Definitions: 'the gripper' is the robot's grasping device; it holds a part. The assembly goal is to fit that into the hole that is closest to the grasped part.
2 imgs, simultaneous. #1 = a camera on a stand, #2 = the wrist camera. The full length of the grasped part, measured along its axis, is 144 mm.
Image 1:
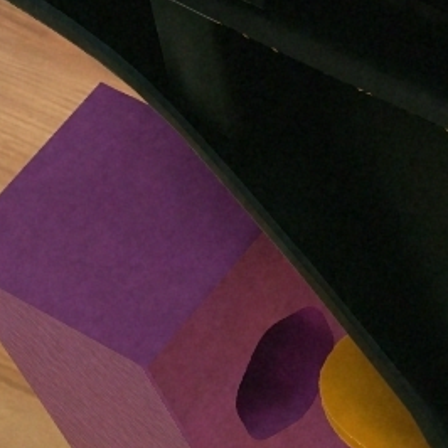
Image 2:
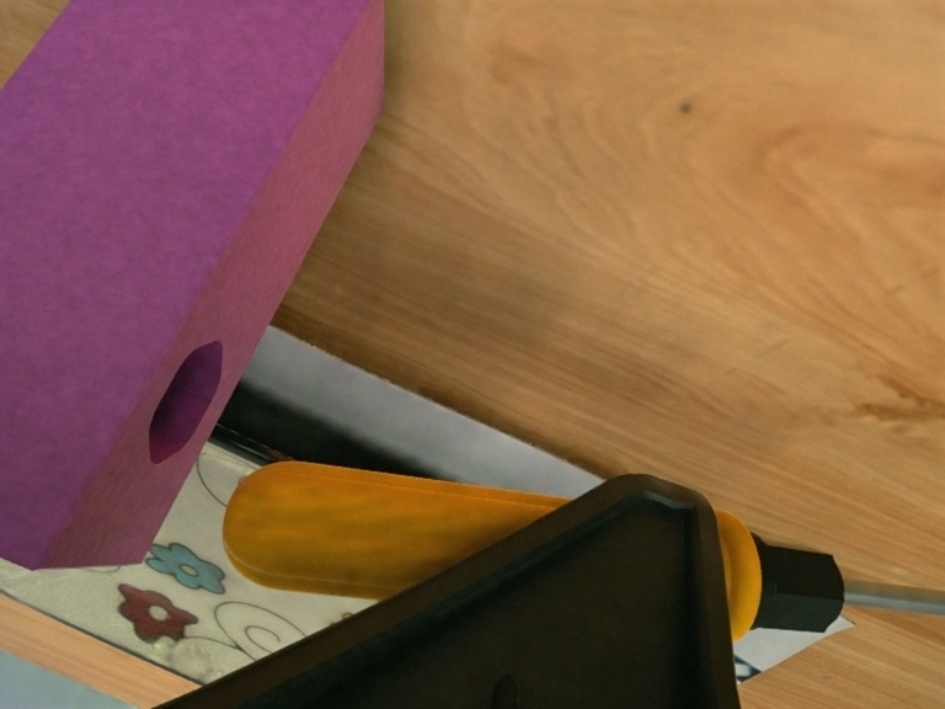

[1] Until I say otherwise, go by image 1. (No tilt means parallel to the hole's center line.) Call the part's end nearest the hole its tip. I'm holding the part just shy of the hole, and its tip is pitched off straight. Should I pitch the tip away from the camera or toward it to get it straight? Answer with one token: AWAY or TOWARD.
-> AWAY

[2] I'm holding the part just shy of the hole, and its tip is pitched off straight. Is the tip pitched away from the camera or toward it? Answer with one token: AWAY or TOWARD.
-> TOWARD

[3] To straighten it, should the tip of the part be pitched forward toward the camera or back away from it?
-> The tip should be pitched back away from the camera.

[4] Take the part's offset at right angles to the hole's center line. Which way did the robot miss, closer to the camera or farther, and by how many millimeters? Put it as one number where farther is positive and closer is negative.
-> -10.8 mm

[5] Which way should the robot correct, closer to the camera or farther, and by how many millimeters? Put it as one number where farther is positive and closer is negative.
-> +10.8 mm

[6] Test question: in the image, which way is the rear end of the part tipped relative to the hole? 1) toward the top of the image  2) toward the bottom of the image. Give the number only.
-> 2

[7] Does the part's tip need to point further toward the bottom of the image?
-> Yes

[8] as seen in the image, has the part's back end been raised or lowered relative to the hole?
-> it's been lowered.

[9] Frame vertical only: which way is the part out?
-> Toward the top
